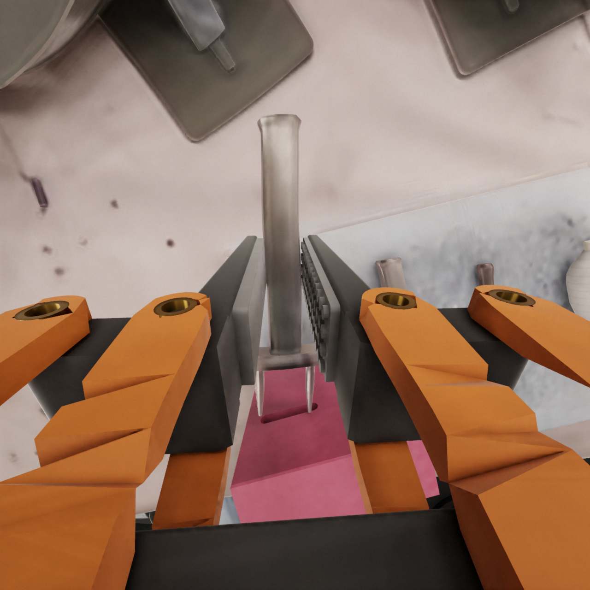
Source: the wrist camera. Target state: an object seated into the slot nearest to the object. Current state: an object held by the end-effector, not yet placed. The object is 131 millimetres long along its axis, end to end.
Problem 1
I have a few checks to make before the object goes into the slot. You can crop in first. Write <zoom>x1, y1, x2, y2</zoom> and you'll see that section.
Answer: <zoom>120, 190, 460, 530</zoom>
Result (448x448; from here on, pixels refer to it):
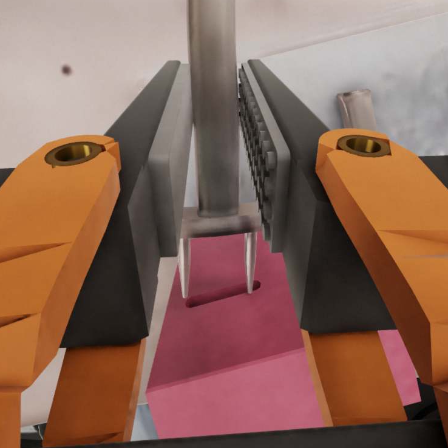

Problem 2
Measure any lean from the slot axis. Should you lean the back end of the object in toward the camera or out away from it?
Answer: away

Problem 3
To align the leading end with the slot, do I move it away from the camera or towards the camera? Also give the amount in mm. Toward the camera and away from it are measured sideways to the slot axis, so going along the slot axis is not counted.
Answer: 5 mm away

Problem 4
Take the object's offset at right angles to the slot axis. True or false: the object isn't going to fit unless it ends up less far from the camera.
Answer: False

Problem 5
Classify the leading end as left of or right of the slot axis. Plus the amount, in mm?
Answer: 2 mm left

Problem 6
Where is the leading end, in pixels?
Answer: (217, 294)

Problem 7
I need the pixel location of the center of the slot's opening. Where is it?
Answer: (223, 293)

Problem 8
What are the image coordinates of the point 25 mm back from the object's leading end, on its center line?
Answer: (215, 233)

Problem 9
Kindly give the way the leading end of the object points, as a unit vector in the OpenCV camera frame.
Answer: [0.02, 0.98, 0.20]

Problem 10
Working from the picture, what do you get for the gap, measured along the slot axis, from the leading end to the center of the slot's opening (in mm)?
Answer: 3

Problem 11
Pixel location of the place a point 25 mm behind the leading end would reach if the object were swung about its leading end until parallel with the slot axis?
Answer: (200, 232)

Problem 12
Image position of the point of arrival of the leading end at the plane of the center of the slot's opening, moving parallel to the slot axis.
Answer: (219, 302)
